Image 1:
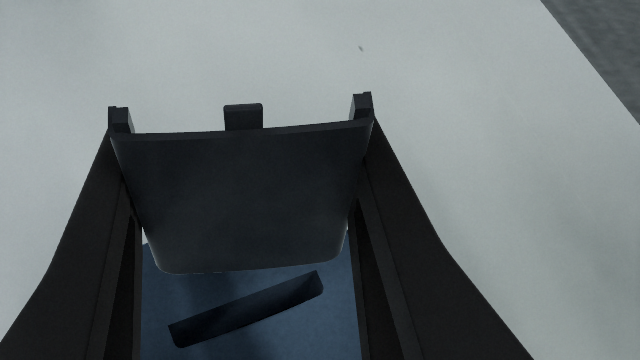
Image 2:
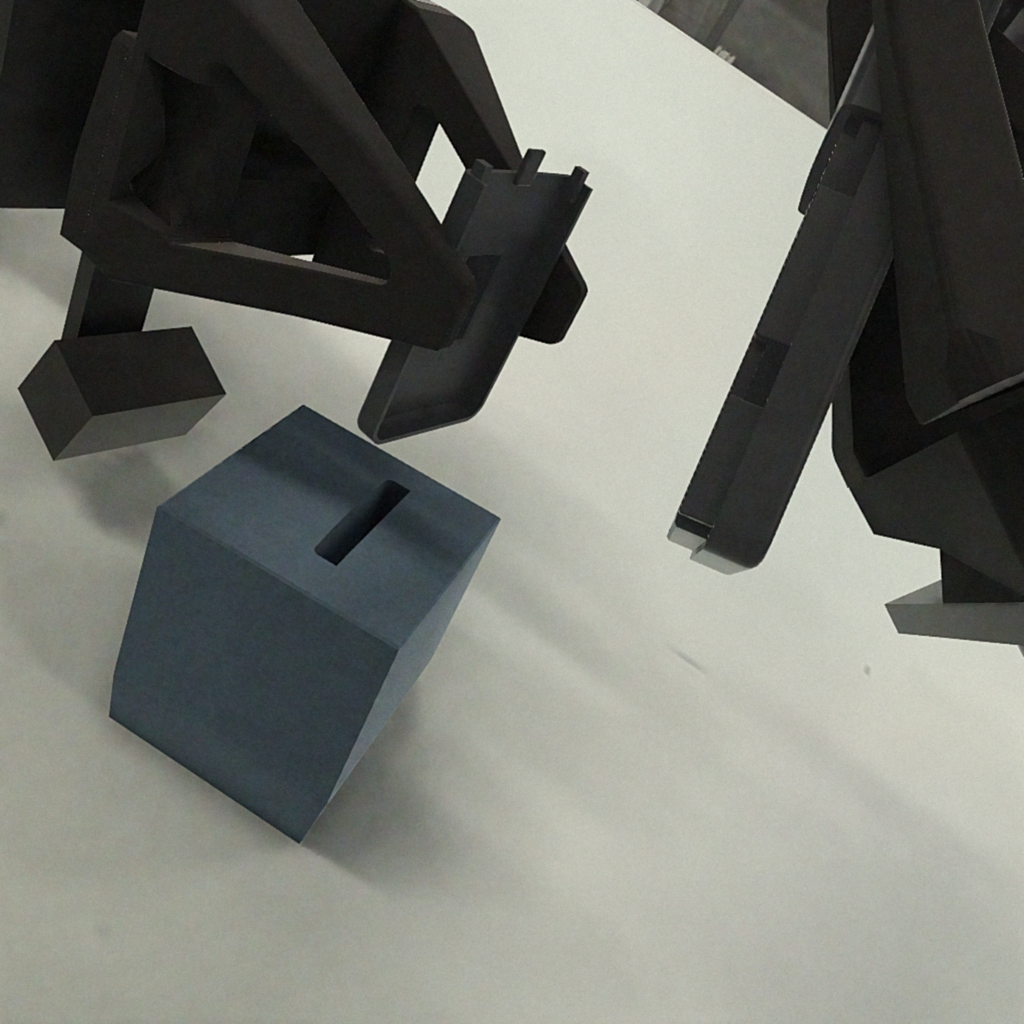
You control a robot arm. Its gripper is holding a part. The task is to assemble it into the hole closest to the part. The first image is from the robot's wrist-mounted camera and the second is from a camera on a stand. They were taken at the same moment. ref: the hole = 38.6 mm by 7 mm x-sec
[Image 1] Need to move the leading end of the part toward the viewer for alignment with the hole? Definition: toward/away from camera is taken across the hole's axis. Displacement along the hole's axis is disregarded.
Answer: Yes
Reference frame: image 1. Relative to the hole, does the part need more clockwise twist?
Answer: No.
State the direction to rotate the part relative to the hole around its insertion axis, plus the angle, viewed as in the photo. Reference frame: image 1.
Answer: counterclockwise, 17°
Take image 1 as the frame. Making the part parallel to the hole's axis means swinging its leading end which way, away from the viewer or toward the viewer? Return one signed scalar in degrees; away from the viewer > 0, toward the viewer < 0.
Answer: 0
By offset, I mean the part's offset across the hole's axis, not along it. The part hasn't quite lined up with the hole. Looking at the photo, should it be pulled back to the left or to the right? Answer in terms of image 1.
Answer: It should be pulled back to the right.
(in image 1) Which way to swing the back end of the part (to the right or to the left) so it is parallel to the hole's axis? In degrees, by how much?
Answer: 3° right
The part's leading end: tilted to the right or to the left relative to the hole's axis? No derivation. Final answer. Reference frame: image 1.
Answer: Right
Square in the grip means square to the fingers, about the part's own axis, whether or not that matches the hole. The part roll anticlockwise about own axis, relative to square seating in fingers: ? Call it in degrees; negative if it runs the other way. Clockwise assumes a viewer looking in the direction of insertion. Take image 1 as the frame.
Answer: 1
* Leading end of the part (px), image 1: (250, 258)
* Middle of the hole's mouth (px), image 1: (249, 309)
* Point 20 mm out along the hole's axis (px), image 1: (252, 284)
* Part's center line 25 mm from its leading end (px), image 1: (247, 209)
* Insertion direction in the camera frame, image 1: [-0.12, 0.43, 0.90]
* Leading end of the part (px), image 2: (415, 423)
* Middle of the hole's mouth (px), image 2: (363, 518)
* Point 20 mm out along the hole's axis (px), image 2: (390, 450)
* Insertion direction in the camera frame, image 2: [-0.38, 0.75, 0.54]
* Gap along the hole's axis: 29.2 mm
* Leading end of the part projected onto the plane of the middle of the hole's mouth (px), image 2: (373, 525)
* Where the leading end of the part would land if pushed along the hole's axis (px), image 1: (245, 298)
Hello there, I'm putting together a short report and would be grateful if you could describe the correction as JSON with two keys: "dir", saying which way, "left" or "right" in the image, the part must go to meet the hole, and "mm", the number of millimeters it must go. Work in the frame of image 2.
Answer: {"dir": "left", "mm": 2.8}
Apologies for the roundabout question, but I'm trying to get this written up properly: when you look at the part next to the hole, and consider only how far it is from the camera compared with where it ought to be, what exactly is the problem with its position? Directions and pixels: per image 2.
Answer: It's too close to the camera
